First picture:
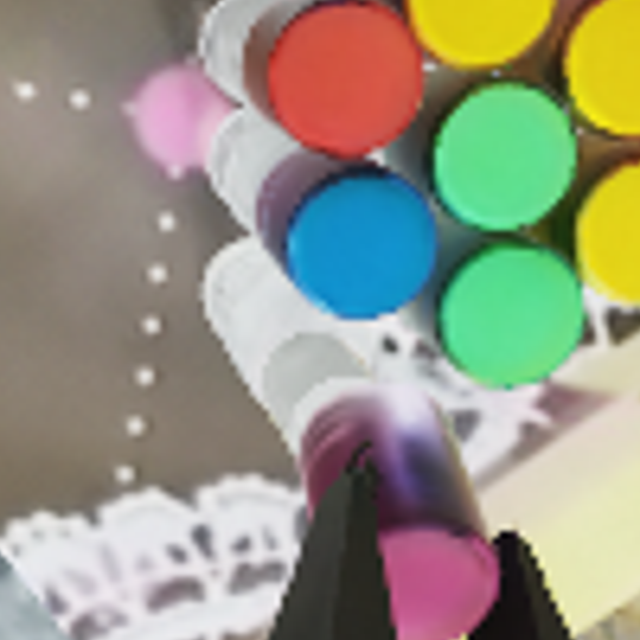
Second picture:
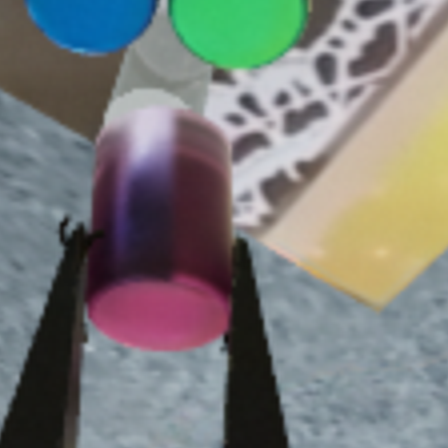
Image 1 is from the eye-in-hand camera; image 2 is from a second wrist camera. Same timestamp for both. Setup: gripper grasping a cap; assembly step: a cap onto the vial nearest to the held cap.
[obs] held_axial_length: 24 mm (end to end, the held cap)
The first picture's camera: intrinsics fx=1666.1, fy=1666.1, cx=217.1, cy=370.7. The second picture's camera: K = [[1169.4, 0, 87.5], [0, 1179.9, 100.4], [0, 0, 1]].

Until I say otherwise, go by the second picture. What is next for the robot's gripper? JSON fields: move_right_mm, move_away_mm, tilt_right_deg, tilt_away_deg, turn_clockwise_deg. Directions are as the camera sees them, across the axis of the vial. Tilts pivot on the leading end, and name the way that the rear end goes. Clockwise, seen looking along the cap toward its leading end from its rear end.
{"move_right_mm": -2.0, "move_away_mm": 0.9, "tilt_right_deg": -10, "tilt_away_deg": -17, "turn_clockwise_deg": 0}
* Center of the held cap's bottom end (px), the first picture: (375, 447)
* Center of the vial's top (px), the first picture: (346, 430)
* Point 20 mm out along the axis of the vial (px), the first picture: (386, 486)
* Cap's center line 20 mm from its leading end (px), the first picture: (408, 568)
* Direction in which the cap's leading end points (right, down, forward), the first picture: [-0.08, -0.55, 0.83]
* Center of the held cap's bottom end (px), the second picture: (163, 151)
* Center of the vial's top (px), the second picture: (151, 130)
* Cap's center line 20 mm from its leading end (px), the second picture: (159, 290)
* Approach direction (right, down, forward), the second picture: [0.18, -0.50, 0.85]
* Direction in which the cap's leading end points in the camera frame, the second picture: [0.06, -0.75, 0.66]
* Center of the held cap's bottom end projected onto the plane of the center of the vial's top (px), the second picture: (168, 129)
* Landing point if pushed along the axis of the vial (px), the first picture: (365, 433)
